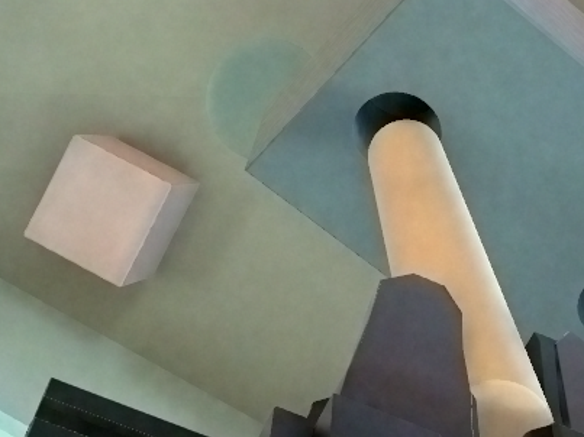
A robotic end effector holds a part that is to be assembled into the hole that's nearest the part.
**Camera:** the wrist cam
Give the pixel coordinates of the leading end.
(405, 155)
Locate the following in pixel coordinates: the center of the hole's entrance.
(396, 132)
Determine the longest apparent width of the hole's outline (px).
89 px
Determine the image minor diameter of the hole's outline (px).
79 px
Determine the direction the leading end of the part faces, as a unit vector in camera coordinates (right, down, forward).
[-0.09, -0.22, 0.97]
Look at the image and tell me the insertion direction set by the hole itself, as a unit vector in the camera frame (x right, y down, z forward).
[0.06, -0.40, 0.91]
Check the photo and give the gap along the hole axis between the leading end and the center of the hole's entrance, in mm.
7.4 mm
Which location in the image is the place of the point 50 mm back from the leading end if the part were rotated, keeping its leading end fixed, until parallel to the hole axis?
(389, 294)
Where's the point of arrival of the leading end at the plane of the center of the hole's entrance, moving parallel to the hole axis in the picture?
(407, 138)
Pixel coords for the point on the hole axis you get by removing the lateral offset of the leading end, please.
(394, 148)
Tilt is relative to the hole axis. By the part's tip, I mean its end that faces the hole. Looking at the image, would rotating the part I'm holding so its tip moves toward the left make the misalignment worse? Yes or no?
Yes
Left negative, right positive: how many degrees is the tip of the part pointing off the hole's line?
-7°
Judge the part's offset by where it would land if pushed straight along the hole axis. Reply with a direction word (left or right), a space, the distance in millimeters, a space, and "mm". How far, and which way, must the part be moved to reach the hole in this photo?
left 2.2 mm
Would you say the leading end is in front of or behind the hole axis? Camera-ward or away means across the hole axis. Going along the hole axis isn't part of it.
Behind
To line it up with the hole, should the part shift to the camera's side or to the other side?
the camera's side
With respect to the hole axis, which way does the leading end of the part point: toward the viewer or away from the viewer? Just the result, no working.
Away
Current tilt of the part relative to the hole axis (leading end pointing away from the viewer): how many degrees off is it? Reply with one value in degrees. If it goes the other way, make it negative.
12
